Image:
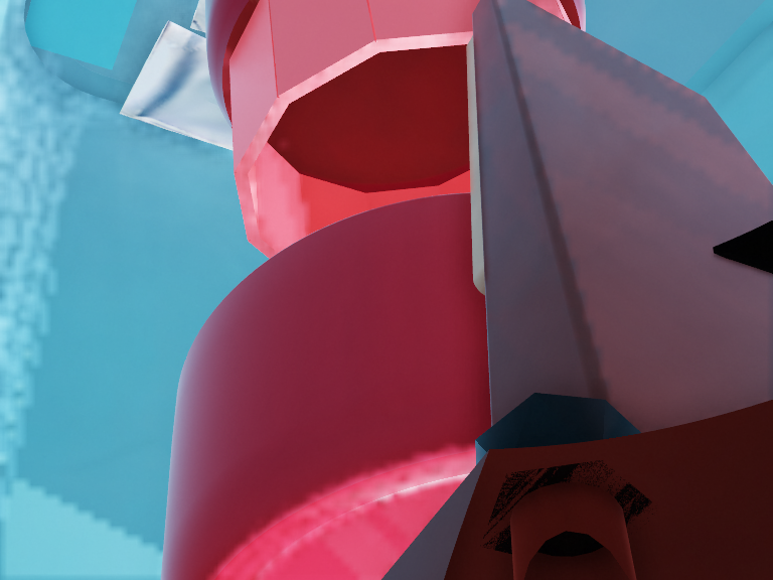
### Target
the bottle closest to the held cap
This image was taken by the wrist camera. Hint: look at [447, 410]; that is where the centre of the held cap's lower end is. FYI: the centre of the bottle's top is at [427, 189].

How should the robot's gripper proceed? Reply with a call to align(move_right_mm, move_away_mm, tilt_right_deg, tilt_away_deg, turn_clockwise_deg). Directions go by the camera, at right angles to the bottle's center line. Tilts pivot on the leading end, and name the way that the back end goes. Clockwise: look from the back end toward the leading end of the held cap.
align(2.6, 0.8, -1, 13, 0)
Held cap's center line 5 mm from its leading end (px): [456, 453]
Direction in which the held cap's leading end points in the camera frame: [-0.10, -0.65, 0.75]
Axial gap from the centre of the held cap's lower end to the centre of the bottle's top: 28 mm
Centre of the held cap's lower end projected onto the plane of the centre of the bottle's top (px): [403, 189]
